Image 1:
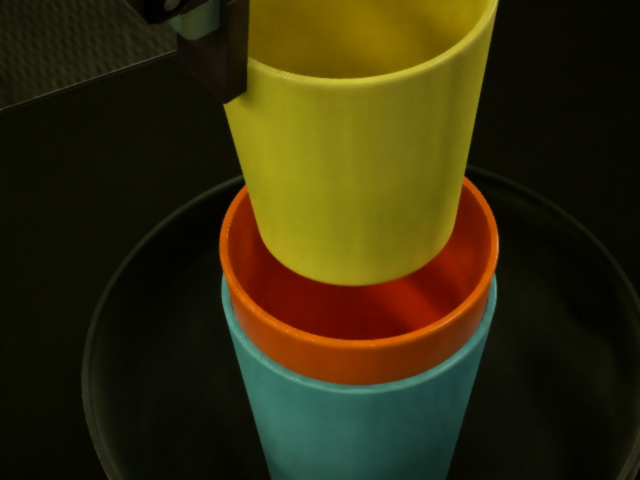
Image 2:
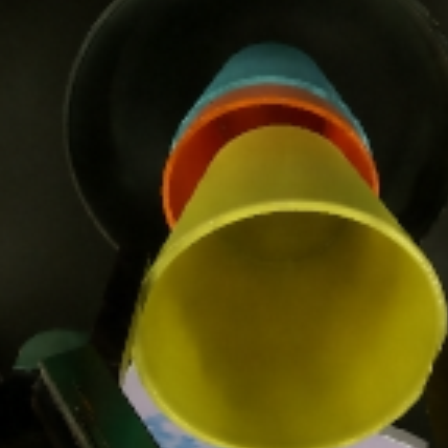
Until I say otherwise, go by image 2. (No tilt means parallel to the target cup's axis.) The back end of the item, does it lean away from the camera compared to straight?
No

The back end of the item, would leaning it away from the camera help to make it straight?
Yes

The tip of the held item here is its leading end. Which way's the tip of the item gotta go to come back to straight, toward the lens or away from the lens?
Toward

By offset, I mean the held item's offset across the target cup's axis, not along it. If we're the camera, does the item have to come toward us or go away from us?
away from us

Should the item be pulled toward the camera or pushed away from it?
pushed

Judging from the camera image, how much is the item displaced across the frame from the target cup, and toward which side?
2.9 mm toward the right
